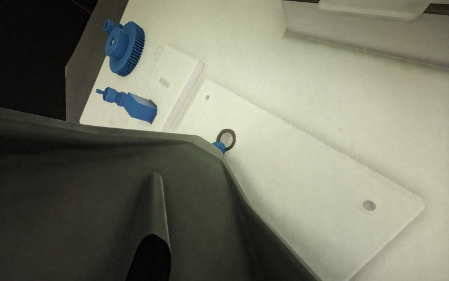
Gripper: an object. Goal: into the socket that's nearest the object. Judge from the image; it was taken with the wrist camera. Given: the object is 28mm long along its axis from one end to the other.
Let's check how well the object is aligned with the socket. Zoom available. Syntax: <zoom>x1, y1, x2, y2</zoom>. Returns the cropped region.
<zoom>160, 110, 260, 210</zoom>
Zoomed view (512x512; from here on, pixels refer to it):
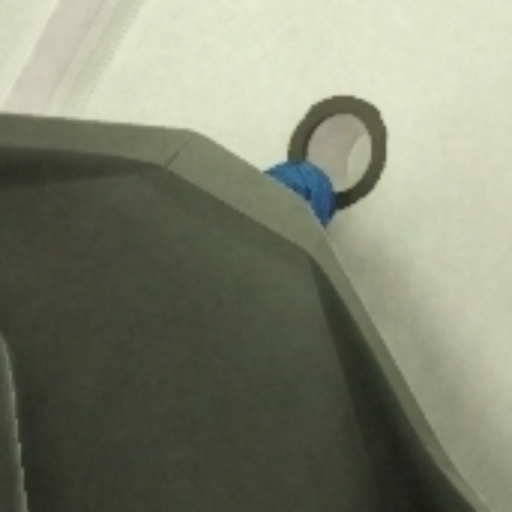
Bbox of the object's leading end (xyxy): [260, 159, 336, 236]
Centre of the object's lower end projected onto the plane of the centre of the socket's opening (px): x=321, y=202
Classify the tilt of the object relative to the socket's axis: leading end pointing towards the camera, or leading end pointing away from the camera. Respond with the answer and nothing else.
Away
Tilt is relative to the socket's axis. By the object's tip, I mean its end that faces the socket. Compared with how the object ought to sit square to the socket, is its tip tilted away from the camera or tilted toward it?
Away from the camera
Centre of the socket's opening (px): x=335, y=152
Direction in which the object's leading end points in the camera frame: [0.29, -0.16, 0.94]
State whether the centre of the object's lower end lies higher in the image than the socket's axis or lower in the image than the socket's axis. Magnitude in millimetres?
Lower, 5.7 mm
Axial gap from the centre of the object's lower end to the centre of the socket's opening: 4.5 mm
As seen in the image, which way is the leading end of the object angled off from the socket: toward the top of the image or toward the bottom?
top
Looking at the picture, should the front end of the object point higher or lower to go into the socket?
lower
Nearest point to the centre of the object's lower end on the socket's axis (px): x=313, y=145
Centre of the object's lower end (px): x=298, y=198
